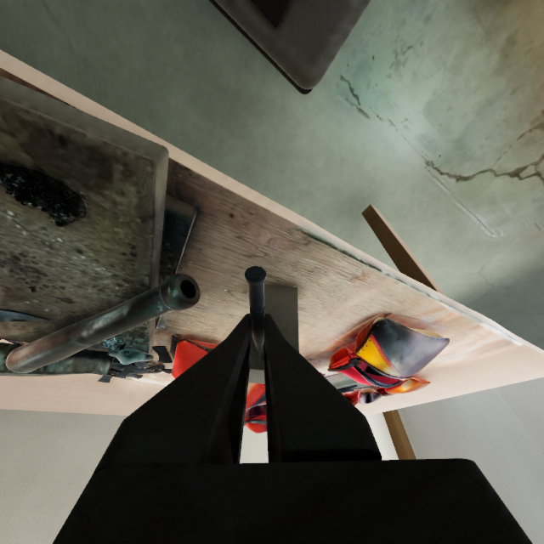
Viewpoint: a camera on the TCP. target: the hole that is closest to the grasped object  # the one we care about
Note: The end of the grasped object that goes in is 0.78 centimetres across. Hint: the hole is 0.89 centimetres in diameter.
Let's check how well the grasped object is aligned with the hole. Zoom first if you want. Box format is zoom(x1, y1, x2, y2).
zoom(210, 280, 310, 380)
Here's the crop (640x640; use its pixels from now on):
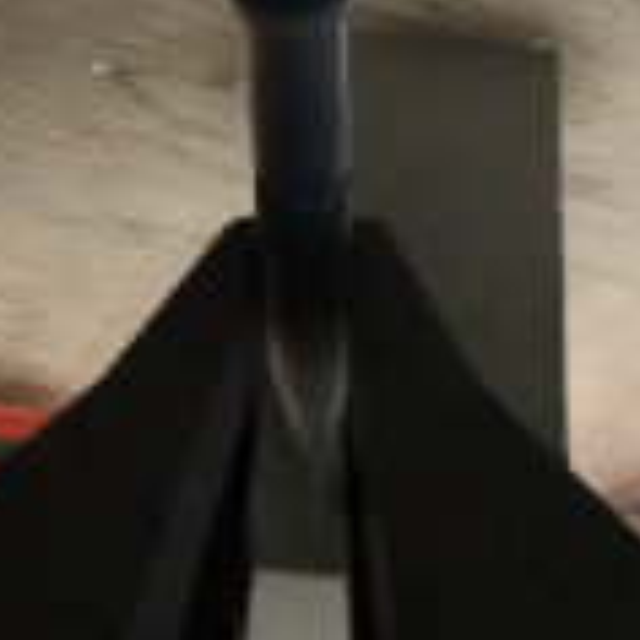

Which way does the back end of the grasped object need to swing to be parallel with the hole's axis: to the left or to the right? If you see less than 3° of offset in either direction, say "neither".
neither

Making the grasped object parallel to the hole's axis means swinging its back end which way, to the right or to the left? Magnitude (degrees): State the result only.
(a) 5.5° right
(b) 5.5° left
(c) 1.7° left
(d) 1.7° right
d

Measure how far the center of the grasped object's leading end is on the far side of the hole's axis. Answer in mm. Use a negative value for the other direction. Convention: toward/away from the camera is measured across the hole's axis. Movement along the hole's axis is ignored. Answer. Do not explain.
0

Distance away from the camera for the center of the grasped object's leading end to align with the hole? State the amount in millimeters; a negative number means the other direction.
0

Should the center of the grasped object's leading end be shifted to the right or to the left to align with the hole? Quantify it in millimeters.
4 mm right

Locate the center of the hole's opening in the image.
(352, 477)

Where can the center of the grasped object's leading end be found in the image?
(316, 444)

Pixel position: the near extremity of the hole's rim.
(351, 517)

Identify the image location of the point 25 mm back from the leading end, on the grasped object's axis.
(310, 336)

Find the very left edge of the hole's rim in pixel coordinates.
(313, 476)

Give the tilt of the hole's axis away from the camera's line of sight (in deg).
21.9

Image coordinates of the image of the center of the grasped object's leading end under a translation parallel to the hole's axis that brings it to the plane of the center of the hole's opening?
(315, 479)

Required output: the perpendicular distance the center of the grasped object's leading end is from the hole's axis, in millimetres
4

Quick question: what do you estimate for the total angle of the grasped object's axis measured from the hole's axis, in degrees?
1.8
